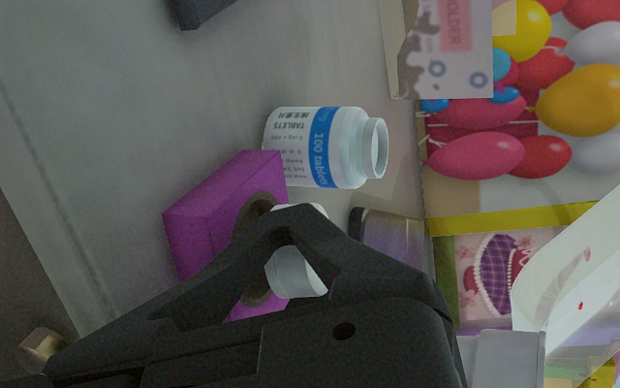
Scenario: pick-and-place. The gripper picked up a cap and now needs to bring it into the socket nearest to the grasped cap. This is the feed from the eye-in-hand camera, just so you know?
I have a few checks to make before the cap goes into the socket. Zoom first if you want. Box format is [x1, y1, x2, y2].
[170, 160, 340, 330]
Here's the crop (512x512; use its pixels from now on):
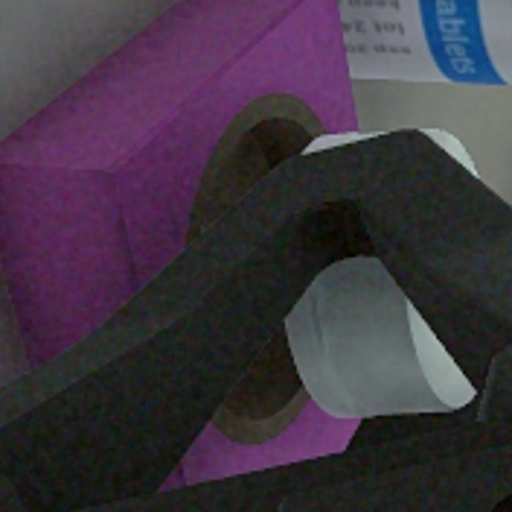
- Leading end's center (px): [339, 275]
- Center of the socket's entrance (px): [272, 267]
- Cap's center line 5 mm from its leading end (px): [386, 272]
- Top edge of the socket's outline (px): [287, 117]
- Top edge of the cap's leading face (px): [334, 135]
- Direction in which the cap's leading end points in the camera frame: [-0.94, 0.09, 0.34]
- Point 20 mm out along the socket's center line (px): [454, 284]
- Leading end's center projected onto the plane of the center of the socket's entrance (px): [262, 268]
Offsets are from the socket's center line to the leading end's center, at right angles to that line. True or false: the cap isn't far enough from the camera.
True
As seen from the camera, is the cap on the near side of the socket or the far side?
near
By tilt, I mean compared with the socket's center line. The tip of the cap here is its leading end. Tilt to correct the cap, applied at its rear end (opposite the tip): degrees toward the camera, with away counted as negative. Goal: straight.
1.9°
